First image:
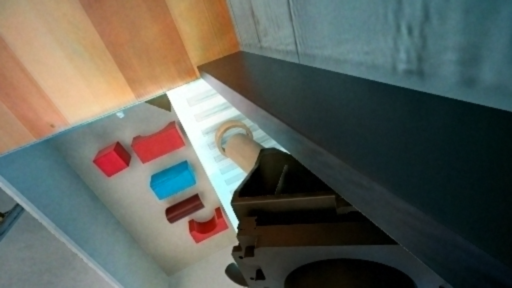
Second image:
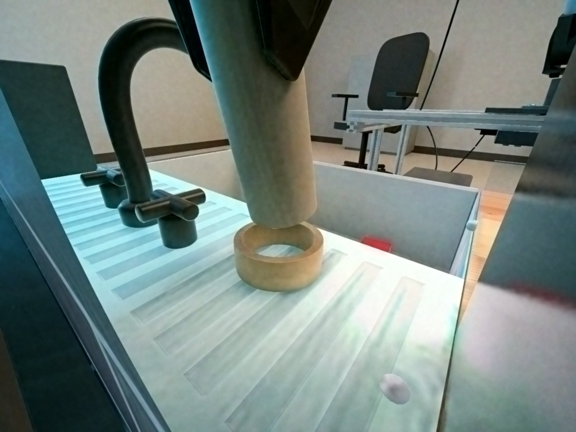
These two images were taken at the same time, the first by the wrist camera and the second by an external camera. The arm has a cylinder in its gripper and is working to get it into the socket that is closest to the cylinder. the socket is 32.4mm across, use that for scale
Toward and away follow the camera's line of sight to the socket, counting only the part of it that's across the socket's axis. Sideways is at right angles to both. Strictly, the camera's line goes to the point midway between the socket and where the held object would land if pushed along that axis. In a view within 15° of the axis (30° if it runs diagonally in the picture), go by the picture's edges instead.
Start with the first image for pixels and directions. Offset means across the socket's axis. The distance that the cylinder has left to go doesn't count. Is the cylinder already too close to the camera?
Yes
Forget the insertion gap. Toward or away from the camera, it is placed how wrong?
Too much toward the camera
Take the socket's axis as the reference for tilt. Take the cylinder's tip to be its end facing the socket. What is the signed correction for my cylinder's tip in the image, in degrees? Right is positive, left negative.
12°
